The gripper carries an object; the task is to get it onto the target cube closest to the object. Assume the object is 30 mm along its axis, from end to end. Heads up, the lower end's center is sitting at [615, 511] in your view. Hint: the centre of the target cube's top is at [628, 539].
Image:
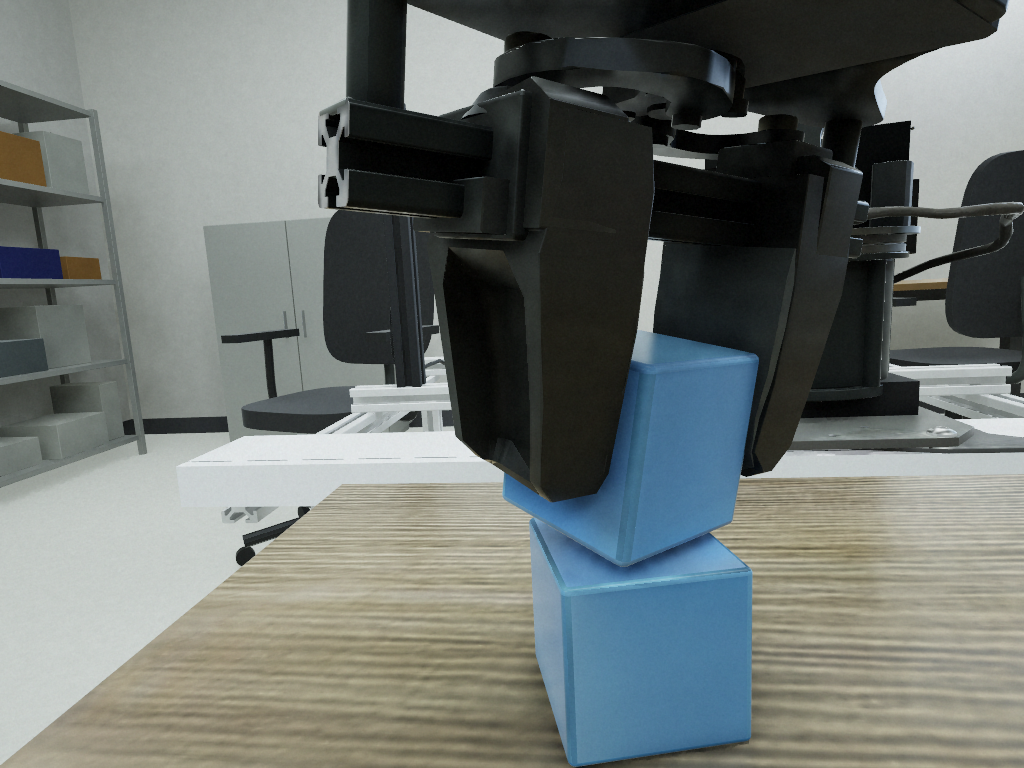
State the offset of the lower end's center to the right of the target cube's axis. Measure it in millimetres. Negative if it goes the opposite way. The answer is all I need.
-2.1
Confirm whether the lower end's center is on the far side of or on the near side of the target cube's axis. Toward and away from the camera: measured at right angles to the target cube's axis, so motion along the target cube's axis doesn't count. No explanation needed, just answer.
far side
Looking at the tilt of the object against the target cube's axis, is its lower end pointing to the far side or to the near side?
far side
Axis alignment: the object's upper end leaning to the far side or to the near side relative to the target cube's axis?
near side
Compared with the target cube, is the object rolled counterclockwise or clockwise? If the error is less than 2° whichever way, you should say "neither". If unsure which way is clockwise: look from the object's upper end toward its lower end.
counterclockwise
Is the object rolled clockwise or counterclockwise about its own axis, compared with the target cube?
counterclockwise
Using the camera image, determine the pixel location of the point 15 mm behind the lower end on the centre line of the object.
[625, 429]
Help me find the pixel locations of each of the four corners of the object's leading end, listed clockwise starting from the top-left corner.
[498, 499], [609, 470], [735, 524], [623, 572]
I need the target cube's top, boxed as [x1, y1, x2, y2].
[527, 501, 758, 591]
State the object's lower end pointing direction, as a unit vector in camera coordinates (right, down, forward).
[-0.08, 0.97, 0.23]
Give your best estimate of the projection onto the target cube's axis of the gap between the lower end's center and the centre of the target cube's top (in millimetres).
4.1
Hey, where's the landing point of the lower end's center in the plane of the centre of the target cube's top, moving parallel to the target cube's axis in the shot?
[616, 534]
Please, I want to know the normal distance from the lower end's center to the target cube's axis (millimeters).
2.9
